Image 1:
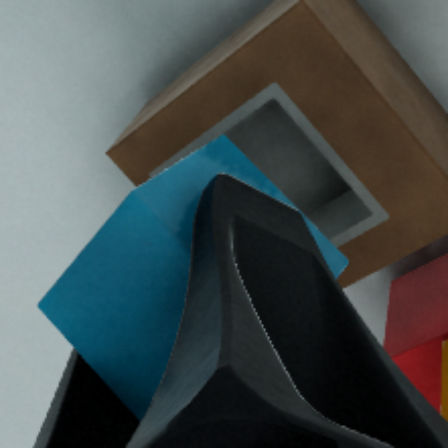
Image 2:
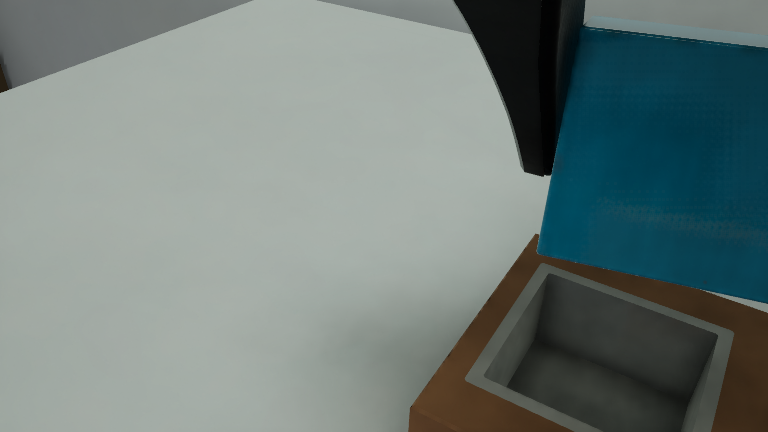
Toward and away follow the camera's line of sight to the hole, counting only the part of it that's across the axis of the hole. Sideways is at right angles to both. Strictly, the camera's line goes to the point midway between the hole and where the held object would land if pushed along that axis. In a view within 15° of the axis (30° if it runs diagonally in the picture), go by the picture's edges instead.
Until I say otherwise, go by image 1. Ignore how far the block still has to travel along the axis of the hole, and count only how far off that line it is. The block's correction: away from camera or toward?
Away from the camera.

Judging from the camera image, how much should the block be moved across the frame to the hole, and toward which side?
2.0 mm toward the right

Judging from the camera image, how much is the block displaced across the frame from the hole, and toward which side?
2.0 mm toward the left

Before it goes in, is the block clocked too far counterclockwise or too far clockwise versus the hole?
counterclockwise

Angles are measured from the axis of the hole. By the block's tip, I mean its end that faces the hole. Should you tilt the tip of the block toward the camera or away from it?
toward

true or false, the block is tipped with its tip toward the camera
false

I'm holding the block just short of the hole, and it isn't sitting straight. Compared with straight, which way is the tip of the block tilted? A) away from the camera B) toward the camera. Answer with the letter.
A

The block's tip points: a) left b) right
b

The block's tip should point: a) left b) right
a

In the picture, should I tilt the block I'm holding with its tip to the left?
Yes
